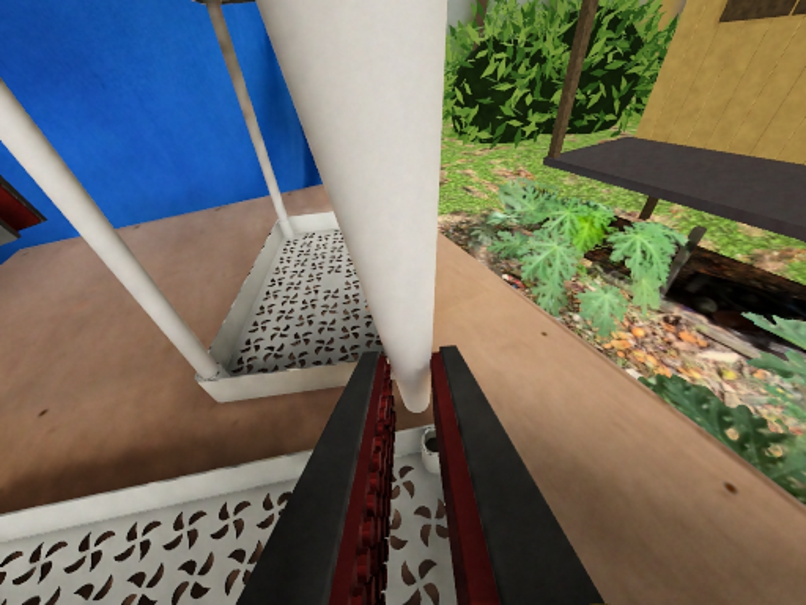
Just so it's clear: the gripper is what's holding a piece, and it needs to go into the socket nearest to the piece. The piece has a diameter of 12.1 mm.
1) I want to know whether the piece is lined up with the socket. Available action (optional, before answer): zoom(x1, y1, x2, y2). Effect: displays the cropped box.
zoom(320, 310, 490, 480)
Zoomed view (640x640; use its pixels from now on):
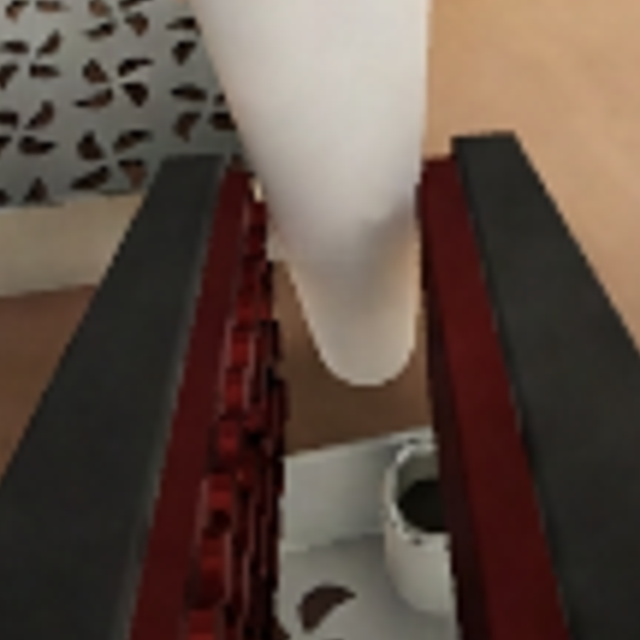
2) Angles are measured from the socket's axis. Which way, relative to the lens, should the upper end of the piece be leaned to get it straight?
Away from the lens
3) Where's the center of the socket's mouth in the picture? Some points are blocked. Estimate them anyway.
(435, 490)
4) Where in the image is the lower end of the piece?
(365, 334)
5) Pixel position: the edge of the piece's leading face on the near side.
(366, 386)
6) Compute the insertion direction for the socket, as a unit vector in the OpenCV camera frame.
[0.07, 0.76, 0.64]
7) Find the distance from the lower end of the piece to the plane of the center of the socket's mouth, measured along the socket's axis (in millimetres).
41.6
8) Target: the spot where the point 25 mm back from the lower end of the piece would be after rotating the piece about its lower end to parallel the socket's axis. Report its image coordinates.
(355, 209)
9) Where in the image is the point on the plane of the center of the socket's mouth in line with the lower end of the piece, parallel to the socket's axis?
(377, 487)
